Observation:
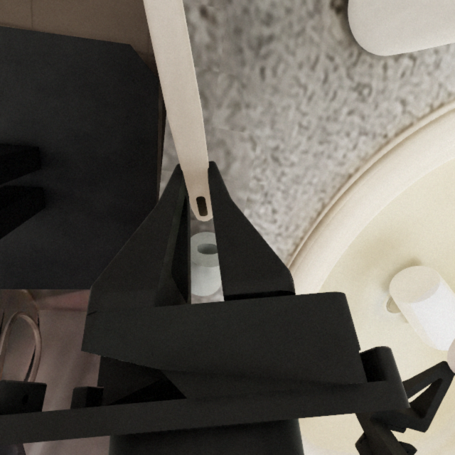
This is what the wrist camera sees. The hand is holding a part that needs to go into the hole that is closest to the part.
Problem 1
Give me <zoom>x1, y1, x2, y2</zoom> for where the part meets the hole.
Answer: <zoom>140, 160, 250, 270</zoom>
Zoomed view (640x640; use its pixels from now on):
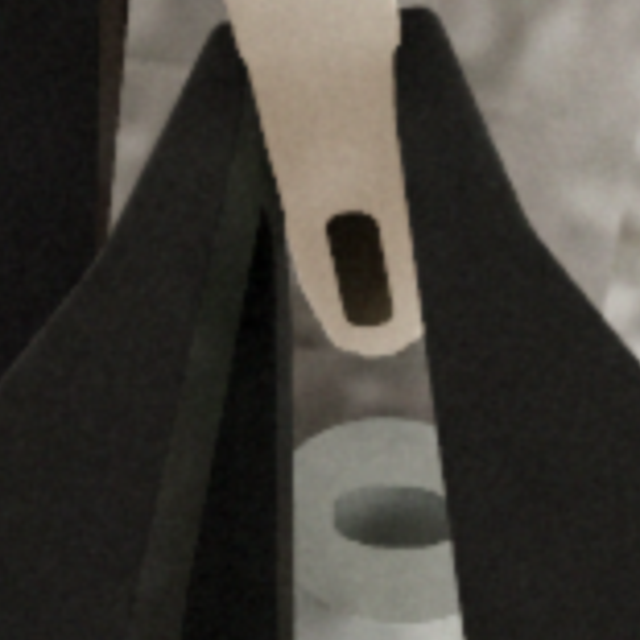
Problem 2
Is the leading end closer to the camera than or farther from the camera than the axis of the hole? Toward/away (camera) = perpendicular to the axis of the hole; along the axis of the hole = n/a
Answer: farther
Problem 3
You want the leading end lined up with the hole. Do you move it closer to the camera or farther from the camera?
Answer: closer
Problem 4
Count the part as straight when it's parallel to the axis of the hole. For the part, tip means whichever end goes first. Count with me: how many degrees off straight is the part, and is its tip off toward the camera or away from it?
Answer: 11 degrees, away from the camera.
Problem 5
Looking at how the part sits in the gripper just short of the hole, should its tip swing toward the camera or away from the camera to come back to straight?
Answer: Its tip should swing 11° toward the camera.
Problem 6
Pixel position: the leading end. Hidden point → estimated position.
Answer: [379, 342]
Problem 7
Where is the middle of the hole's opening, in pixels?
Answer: [395, 516]
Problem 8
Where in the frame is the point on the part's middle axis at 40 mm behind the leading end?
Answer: [326, 70]
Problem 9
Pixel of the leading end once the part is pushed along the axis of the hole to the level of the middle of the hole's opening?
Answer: [353, 495]
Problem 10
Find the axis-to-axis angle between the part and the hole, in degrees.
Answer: 15 deg
